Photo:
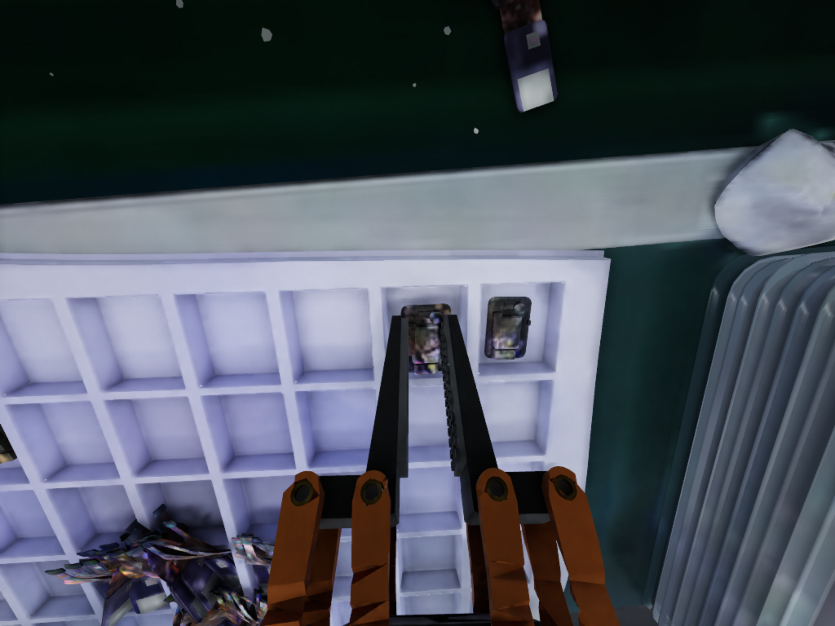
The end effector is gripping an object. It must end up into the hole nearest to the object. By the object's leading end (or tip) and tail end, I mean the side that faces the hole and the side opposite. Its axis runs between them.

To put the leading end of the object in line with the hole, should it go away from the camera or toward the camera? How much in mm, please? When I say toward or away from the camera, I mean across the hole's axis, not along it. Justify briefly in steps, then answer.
Leading end at (426, 338), hole at (425, 334)
Gap along the axis ≈ 6.8 mm
Pushed straight in, it lands at (425, 334)
Its miss has a component of 0.3 px away from the camera
Scale that way ≈ 1.66 px/mm
Offset = 0.3 / 1.66 = 0.2 mm
=> Toward, 0.2 mm
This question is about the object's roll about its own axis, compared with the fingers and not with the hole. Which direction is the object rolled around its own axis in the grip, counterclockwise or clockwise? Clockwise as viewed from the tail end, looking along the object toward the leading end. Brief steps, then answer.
Across its leading end, its midline runs from (402, 340) to (450, 337)
Square in the fingers, that would run from (402, 339) to (450, 338)
So it's rolled about 2° counterclockwise
=> Counterclockwise
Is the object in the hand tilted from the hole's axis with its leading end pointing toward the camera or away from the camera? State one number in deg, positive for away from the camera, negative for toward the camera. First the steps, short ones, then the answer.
If it were straight, the object would be seen about 21° from end-on
It's seen about 25° from end-on
Its tail end leans 25 - 21 = 4° away from the camera, so its leading end points toward the camera
=> -4
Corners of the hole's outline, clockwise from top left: (380, 287), (468, 284), (466, 376), (386, 380)
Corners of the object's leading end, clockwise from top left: (400, 305), (450, 302), (450, 369), (404, 372)
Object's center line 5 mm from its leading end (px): (427, 342)
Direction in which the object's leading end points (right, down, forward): [-0.04, -0.33, 0.94]
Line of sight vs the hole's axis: 20°
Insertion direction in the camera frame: [-0.04, -0.26, 0.97]
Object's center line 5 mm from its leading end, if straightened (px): (427, 342)
